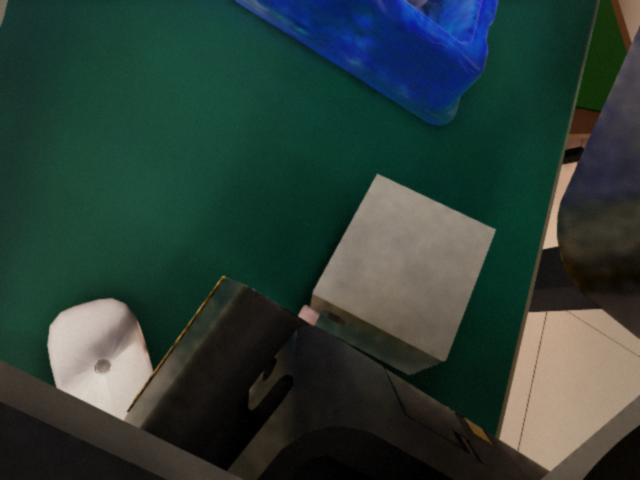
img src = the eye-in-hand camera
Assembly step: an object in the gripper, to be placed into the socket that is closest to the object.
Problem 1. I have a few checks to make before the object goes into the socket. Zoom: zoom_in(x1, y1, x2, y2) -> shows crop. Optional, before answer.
zoom_in(270, 220, 380, 330)
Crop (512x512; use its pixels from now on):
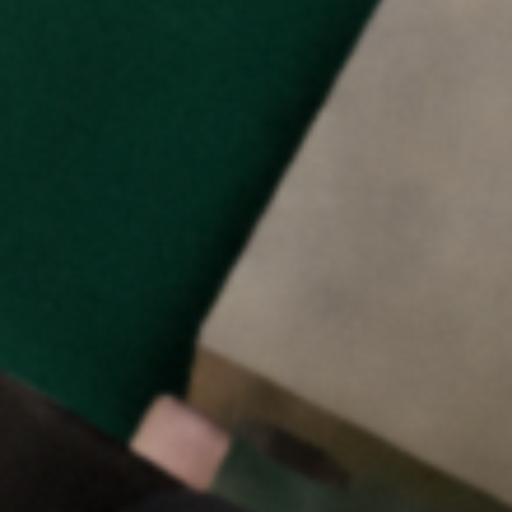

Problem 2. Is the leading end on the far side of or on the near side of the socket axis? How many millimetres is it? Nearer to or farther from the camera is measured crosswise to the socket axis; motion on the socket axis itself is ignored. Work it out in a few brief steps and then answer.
Leading end at [196, 415], socket at [292, 452]
Gap along the axis ≈ 1.6 mm
Pushed straight in, it lands at [209, 392]
Its miss has a component of 13.6 px to the near side
Scale that way ≈ 3.99 px/mm
Offset = 13.6 / 3.99 = 3.4 mm
Final answer: 3.4 mm to the near side

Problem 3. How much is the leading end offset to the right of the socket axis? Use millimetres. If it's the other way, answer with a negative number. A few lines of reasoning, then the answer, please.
Leading end at [196, 415], socket at [292, 452]
Gap along the axis ≈ 1.6 mm
Pushed straight in, it lands at [209, 392]
Its miss has a component of 101.5 px left
Scale that way ≈ 16.16 px/mm
Offset = 101.5 / 16.16 = 6.3 mm
Final answer: -6.3

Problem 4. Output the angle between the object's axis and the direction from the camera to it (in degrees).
80

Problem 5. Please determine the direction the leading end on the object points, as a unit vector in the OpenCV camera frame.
[0.48, -0.82, 0.31]
